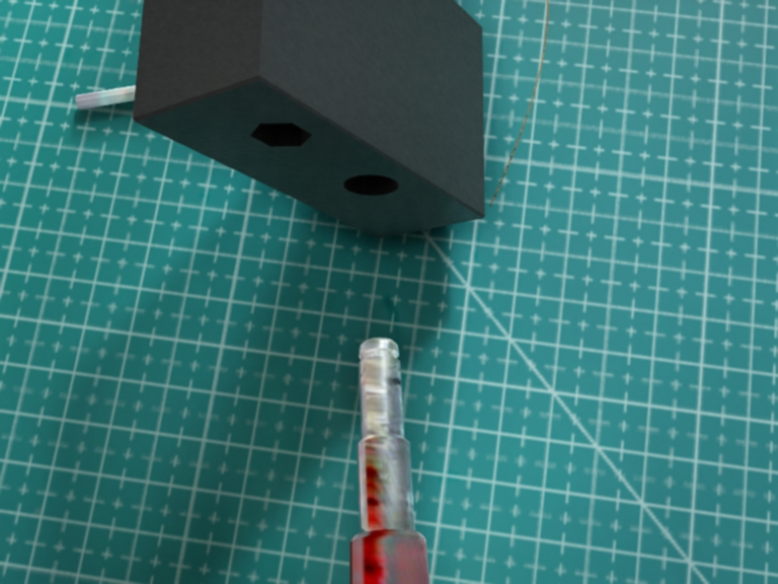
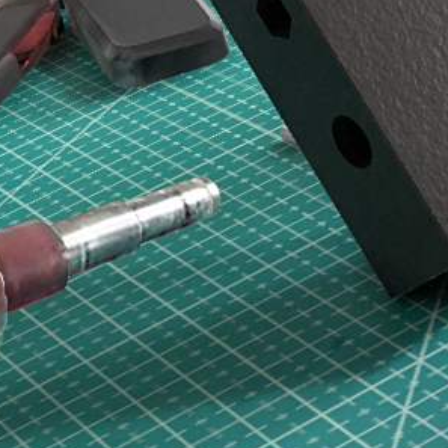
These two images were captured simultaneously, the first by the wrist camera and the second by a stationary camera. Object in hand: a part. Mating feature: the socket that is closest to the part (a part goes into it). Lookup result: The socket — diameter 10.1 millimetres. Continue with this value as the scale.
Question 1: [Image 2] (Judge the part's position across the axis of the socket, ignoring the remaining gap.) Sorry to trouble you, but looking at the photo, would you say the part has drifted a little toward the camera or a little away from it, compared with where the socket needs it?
toward
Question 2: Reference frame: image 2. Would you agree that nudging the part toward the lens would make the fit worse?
Yes
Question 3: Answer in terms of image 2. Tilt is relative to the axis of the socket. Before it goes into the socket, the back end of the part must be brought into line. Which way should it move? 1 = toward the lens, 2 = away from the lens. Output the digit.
2
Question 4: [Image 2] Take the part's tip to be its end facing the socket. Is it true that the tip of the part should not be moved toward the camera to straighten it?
No
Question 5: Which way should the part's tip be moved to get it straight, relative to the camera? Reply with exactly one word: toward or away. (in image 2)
toward
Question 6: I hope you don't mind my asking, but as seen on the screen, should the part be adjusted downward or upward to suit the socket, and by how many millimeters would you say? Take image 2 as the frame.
Downward, 4.0 mm
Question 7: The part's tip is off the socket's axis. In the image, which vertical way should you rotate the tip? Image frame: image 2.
Up
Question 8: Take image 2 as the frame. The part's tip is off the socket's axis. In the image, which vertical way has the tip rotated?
Down
